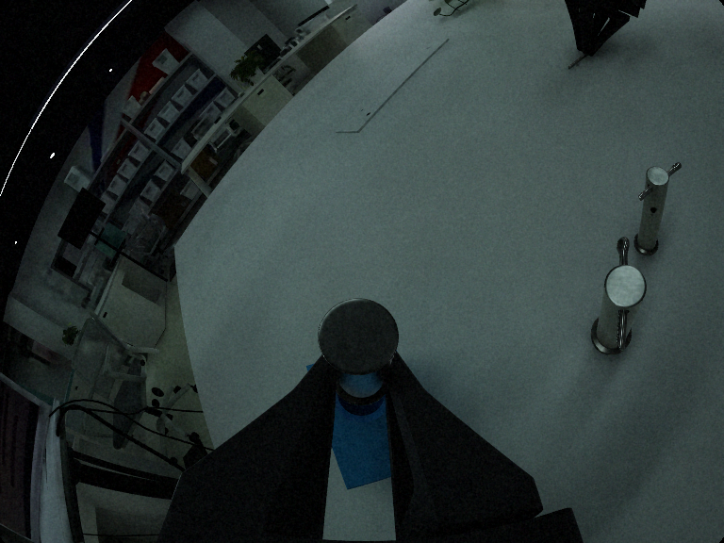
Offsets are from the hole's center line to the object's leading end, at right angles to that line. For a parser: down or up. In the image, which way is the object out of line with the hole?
up

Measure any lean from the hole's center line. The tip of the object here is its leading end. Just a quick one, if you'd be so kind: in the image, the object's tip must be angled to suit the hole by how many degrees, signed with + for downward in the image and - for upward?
-7.3°

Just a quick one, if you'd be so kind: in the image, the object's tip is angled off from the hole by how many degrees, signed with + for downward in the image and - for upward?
+7.3°

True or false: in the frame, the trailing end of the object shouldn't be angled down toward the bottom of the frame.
False
